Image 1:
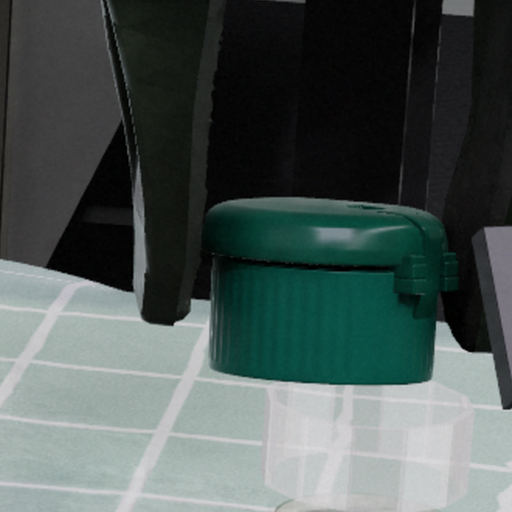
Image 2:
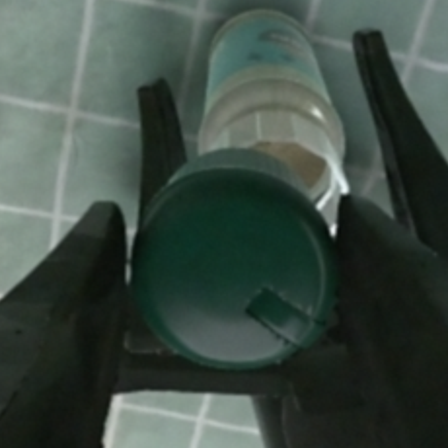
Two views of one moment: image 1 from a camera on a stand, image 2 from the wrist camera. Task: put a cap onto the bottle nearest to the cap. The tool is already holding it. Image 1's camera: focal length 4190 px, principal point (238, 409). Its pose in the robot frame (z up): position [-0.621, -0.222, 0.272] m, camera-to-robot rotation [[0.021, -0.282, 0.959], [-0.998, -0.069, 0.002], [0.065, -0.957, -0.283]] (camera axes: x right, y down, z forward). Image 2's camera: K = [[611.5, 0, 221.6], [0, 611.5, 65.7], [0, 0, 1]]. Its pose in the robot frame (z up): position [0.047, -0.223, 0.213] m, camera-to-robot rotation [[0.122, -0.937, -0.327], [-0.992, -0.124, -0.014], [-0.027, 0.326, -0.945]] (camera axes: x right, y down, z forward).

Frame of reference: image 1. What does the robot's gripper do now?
Swing the cap's tail end 10° closer to the camera, pivoting on its leading end. Move the cap 7.6 mm right and 3.7 mm farther from the camera. Then push it straight on.
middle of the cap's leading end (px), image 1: (320, 373)
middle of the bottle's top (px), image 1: (369, 399)
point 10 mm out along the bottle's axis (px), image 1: (374, 334)
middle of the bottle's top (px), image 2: (274, 202)
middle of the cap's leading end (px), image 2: (236, 223)
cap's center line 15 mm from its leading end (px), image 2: (235, 256)
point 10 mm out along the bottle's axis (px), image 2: (276, 229)
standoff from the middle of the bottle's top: 4.4 mm
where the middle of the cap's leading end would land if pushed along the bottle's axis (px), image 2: (236, 212)
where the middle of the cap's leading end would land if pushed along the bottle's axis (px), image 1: (318, 402)
